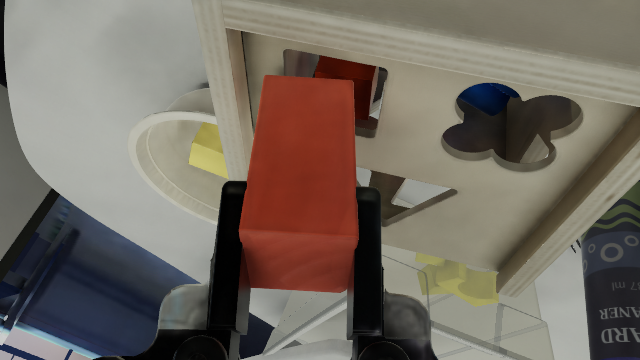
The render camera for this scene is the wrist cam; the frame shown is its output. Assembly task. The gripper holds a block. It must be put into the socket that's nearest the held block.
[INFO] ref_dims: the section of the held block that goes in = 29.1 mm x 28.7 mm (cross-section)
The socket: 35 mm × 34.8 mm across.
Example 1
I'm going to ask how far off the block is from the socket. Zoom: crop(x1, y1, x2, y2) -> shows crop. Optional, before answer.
crop(100, 0, 440, 340)
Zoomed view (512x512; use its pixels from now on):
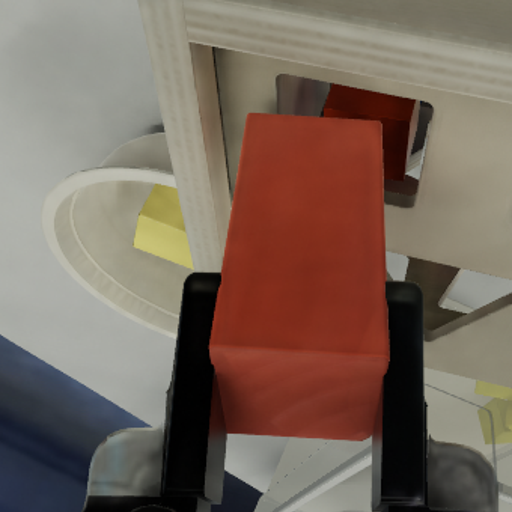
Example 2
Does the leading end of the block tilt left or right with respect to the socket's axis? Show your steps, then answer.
Leading end at [312, 166]
50 mm back along its center line: [299, 350]
If it were straight, that would be at [244, 356]
The difference has a component of 50.2 px right
At about 5.44 px/mm, that's 50.2 / 5.44 = 9.2 mm
Its rear end leans asin(9.2 / 50) = 11° that way, so its leading end points left
Answer: left
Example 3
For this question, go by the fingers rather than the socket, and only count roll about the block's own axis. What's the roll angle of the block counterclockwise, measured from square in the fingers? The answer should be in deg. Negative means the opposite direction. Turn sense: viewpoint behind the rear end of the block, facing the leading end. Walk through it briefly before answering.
Across its leading end, its midline runs from [249, 162] to [375, 169]
Square in the fingers, that would run from [249, 163] to [376, 168]
So it's rolled about 1° clockwise
Answer: -1
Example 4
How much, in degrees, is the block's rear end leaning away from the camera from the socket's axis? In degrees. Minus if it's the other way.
-8
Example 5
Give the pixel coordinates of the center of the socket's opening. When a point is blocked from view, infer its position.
[349, 146]
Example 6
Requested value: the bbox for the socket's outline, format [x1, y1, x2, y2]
[275, 71, 435, 209]
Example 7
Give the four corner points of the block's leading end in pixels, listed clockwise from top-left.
[246, 110], [382, 118], [370, 214], [251, 207]
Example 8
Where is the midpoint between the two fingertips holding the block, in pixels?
[303, 290]
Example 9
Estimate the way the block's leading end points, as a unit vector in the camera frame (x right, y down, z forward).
[0.03, -0.76, 0.64]
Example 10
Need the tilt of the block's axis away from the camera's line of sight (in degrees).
42
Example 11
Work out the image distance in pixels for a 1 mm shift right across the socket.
4.3
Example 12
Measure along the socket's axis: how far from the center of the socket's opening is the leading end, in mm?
8.4 mm
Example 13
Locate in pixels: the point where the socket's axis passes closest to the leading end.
[341, 172]
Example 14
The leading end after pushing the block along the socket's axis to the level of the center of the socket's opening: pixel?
[321, 140]
